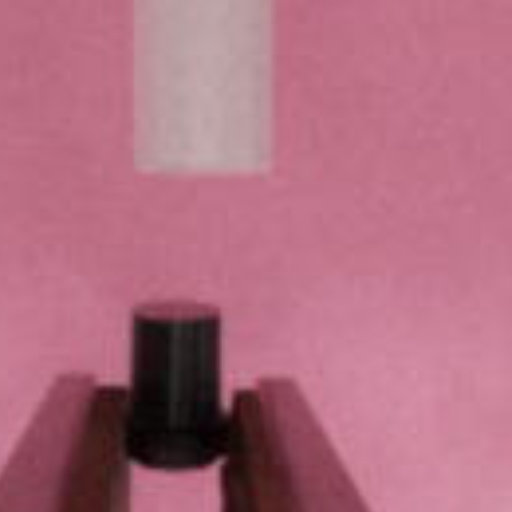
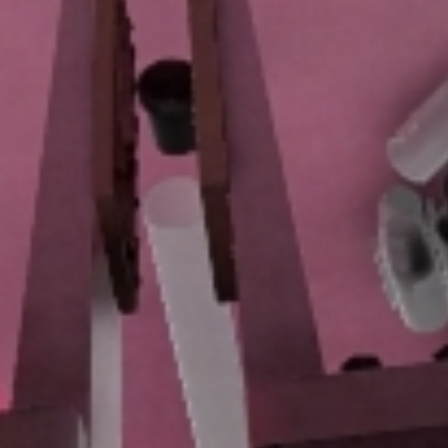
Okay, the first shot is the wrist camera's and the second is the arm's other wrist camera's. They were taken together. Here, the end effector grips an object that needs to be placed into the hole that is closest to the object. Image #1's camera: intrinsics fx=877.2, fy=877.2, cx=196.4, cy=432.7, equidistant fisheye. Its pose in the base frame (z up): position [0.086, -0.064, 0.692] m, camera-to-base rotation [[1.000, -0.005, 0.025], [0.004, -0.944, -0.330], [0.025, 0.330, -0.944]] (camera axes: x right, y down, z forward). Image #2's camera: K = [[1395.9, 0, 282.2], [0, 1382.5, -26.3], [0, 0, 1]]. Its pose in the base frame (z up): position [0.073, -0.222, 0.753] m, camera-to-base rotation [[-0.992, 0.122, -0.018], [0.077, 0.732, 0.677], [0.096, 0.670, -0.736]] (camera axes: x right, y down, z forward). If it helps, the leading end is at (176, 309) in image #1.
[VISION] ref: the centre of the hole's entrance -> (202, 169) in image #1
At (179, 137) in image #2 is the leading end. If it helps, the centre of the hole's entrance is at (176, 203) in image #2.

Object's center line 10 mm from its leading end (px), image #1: (175, 432)
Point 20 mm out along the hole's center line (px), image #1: (200, 433)
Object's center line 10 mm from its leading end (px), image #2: (169, 86)
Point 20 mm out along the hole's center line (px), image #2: (156, 105)
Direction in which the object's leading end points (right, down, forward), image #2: [0.07, 0.75, 0.66]
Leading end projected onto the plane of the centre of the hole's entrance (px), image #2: (188, 188)
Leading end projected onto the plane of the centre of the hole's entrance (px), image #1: (176, 167)

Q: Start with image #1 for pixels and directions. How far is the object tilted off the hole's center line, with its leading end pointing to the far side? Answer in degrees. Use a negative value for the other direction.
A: 0

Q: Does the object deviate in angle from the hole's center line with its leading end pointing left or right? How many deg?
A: 0 degrees
